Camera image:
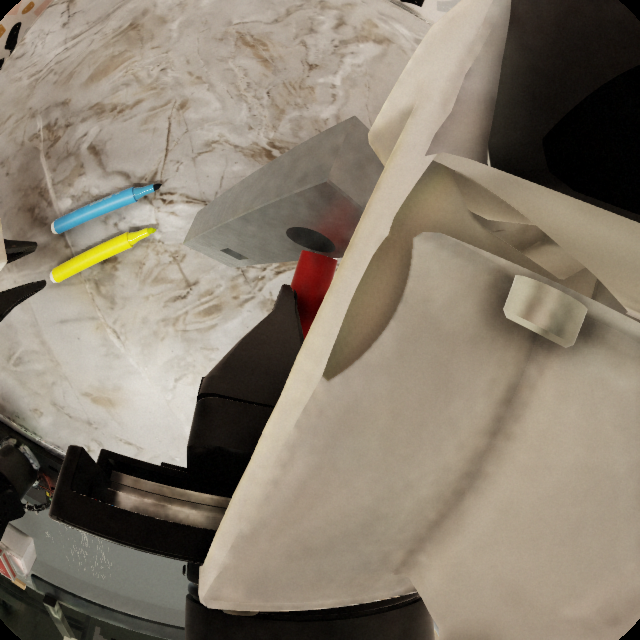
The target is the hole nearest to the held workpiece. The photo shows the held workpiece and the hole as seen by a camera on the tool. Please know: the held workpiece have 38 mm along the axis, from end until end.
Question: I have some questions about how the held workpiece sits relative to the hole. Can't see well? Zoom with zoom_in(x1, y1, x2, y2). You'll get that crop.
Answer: zoom_in(250, 210, 390, 350)
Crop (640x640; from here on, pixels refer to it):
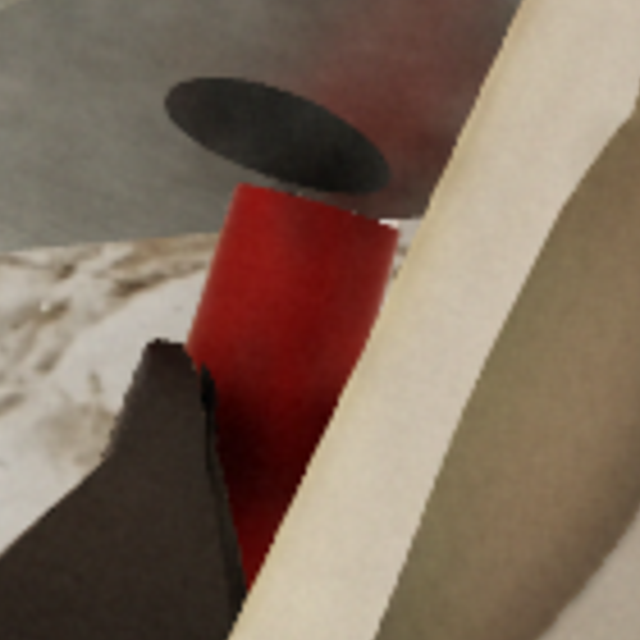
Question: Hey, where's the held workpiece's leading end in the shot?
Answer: (319, 207)
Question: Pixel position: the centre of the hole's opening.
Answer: (276, 138)
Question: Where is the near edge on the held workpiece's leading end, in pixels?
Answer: (324, 203)
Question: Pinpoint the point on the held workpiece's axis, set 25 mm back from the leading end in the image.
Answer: (241, 472)
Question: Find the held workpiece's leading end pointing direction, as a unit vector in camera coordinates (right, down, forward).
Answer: [0.28, -0.95, -0.14]
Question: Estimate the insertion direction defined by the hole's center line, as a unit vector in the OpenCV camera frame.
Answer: [0.33, -0.94, 0.13]
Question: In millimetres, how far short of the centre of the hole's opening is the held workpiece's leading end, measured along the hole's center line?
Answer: 3 mm
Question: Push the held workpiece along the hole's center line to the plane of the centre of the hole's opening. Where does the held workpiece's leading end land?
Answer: (330, 175)
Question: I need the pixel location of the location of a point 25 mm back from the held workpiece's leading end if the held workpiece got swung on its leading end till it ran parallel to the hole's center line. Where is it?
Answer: (224, 467)
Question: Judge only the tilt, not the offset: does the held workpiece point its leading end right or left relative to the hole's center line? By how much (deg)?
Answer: Left, 4.1°
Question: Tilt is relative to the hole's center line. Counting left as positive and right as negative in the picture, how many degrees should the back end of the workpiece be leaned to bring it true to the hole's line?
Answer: 4.1°
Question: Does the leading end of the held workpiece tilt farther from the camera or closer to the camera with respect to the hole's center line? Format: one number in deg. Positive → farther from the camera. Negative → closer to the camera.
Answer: -15.4
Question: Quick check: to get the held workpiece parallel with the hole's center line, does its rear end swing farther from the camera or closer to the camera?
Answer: Closer
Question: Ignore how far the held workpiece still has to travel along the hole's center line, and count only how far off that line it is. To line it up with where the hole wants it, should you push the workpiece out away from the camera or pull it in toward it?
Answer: Pull in
